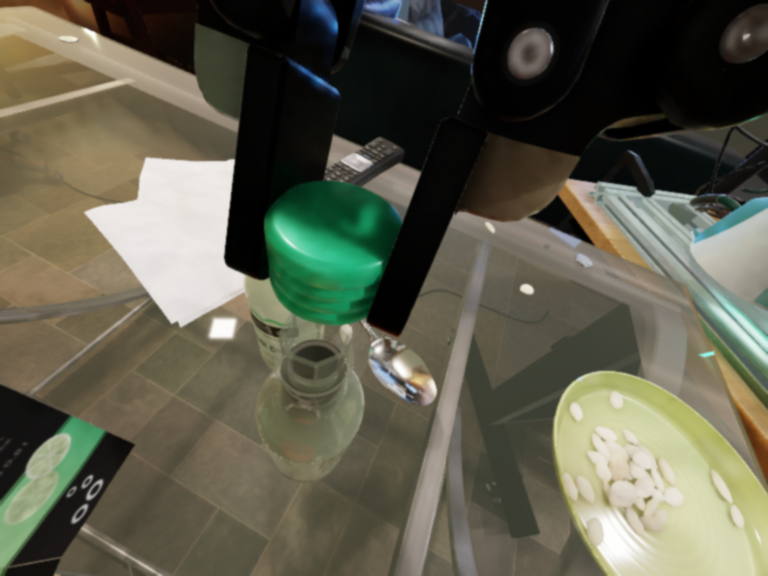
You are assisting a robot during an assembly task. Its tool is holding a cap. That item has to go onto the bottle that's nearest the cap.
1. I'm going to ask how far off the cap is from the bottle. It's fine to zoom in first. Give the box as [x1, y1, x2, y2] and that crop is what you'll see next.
[200, 180, 420, 400]
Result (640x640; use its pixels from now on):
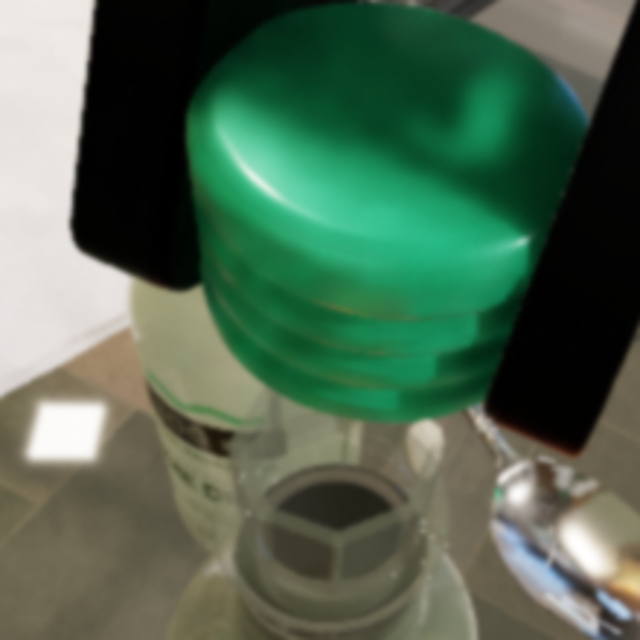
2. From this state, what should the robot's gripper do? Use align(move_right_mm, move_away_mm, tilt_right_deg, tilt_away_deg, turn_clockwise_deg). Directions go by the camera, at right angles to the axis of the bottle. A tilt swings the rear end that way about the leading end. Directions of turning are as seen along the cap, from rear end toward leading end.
align(-2.5, -1.1, 0, -1, 0)
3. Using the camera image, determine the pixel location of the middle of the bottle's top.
(340, 445)
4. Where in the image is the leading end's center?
(385, 284)
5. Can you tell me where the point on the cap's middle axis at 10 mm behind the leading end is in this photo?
(397, 190)
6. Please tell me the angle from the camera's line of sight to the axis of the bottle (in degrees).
29 degrees
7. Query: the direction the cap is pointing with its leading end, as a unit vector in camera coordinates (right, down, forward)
[-0.21, 0.61, 0.76]
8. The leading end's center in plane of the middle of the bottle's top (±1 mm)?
no
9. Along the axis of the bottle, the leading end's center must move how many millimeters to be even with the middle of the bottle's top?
24 mm
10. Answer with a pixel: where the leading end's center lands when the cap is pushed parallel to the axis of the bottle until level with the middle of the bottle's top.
(367, 436)
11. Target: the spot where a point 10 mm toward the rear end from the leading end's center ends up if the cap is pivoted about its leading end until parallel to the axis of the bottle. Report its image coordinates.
(396, 191)
